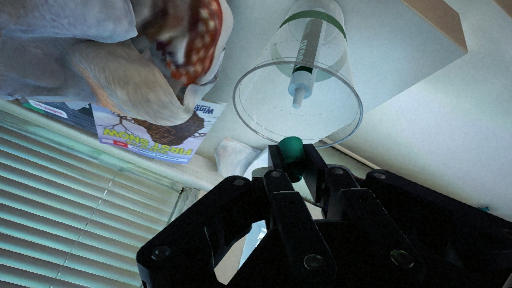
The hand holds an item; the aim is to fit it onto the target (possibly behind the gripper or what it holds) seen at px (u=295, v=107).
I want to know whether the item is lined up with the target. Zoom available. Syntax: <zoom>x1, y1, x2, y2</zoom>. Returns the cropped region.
<zoom>230, 70, 360, 200</zoom>
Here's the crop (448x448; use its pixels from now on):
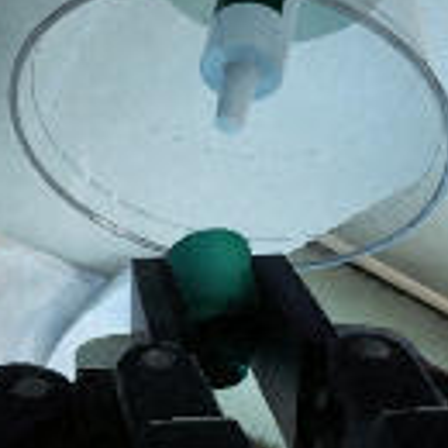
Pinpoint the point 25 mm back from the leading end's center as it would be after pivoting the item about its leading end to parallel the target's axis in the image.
(180,368)
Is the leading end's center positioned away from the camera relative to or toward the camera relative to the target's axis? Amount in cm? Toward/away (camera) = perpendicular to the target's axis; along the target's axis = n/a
Away, 0.87 cm
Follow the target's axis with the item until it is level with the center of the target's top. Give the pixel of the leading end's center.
(228,157)
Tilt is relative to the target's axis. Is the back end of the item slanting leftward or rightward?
It slants rightward.
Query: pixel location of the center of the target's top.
(227,129)
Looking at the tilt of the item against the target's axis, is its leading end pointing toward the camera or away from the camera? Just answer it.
Away
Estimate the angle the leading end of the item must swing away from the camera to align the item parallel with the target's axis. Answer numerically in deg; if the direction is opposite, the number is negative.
-8
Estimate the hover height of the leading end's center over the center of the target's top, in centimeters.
2.50 cm
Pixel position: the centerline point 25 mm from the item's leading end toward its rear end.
(219,363)
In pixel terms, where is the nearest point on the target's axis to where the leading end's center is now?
(204,230)
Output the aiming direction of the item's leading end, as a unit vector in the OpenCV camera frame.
[-0.01, -0.78, 0.62]
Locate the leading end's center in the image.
(206,255)
